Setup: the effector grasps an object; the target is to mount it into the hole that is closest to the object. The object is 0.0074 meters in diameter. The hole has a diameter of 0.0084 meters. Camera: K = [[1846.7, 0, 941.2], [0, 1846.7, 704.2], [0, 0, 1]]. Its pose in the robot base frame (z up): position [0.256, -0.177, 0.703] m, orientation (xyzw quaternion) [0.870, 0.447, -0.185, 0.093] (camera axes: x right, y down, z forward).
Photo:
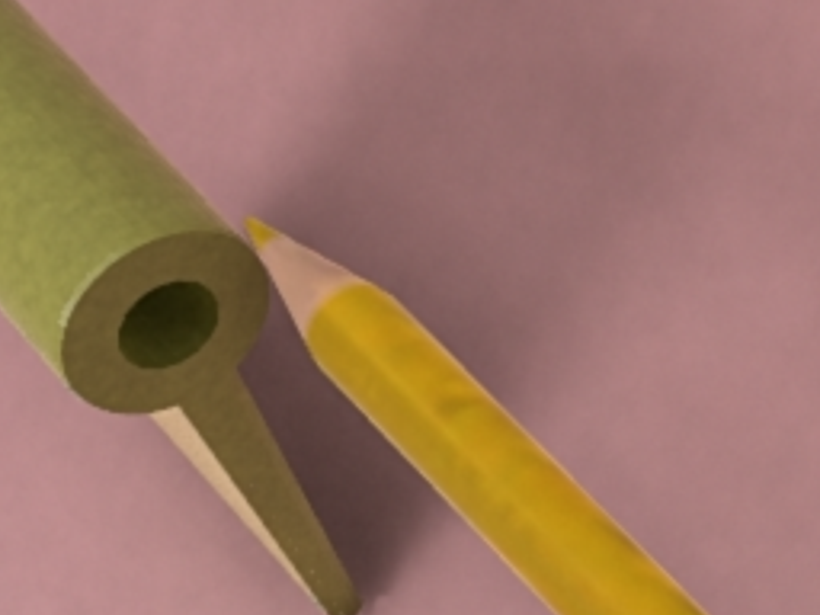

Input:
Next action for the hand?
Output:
Shift the object 9.8 mm left and 3.6 mm away from the camera. Then slide it straight in.
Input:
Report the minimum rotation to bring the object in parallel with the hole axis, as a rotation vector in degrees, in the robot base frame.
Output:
[0, 0, -1]
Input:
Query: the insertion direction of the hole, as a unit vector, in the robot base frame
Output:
[-0.98, -0.21, 0.00]
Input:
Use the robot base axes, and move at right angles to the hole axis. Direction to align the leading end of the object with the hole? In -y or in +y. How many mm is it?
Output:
10.2 mm -y
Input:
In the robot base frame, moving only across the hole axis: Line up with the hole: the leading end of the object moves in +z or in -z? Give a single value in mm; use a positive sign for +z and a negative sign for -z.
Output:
0.7
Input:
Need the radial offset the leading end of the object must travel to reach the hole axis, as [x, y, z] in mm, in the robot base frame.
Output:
[2.2, -10.2, 0.7]
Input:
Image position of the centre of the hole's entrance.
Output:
[169, 325]
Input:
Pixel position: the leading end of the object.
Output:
[248, 220]
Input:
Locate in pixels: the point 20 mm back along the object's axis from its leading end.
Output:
[403, 380]
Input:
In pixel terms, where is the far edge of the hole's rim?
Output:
[197, 352]
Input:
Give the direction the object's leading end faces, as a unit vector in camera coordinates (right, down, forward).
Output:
[-0.68, -0.66, 0.31]
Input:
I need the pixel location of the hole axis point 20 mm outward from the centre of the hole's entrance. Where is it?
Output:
[318, 490]
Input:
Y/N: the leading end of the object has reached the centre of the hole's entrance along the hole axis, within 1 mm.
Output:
Yes
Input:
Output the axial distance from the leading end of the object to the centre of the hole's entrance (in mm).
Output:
0.3
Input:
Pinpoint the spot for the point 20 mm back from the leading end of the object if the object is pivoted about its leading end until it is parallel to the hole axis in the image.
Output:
[403, 383]
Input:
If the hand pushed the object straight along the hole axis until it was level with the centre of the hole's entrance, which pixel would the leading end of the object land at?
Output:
[245, 218]
